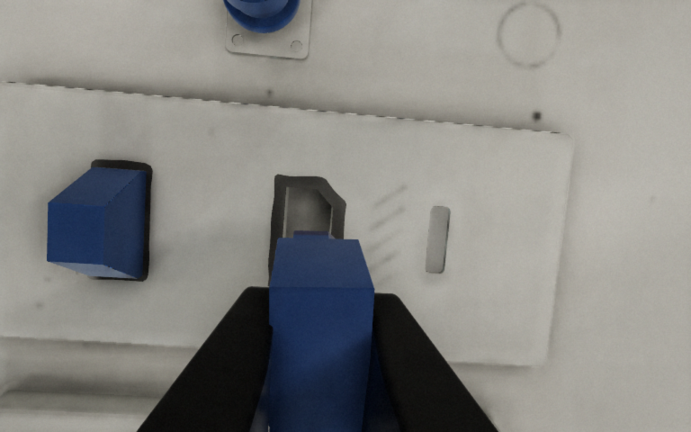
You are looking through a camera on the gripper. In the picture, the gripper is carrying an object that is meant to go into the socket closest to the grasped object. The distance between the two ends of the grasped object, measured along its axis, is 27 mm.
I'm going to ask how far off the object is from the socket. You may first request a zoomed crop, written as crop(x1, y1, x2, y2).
crop(200, 130, 490, 420)
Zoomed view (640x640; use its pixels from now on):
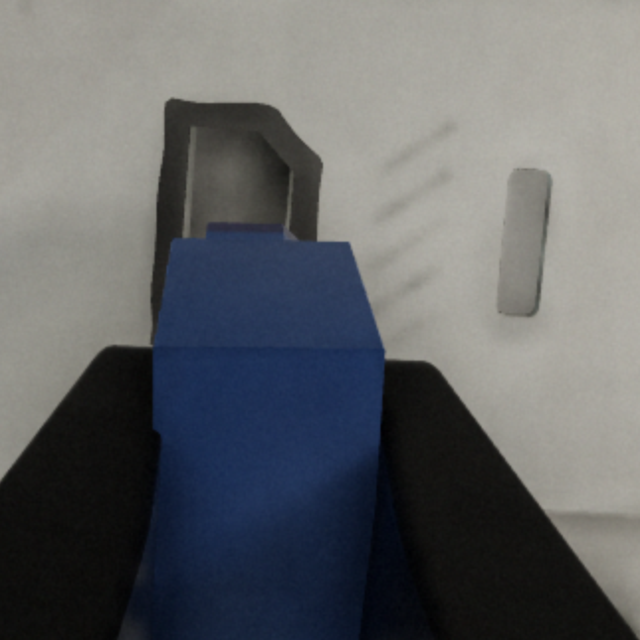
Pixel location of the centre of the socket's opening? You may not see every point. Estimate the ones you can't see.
(236, 229)
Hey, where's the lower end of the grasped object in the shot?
(254, 323)
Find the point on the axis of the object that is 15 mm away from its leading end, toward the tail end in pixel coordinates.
(259, 417)
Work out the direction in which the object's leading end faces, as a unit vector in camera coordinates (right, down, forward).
[-0.08, -0.28, 0.96]
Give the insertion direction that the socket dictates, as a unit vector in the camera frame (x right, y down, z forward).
[-0.06, -0.09, 0.99]
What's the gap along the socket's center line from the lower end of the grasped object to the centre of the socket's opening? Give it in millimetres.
Can't tell exactly when looking along the axis: probably 5 to 16 mm. A look from the side would help.
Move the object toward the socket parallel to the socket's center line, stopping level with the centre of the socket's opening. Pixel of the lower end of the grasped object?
(255, 288)
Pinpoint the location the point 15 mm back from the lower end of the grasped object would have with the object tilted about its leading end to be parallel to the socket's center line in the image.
(253, 376)
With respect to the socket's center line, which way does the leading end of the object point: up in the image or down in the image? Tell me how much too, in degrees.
11° up
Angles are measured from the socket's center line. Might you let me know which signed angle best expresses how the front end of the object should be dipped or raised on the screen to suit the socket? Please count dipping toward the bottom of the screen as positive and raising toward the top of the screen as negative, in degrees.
+11°
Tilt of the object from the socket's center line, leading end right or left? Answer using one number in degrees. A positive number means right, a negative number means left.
-1
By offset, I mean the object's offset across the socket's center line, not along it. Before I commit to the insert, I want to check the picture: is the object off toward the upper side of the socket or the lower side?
It's off toward the lower side in the picture.
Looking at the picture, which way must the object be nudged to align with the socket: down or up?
Up
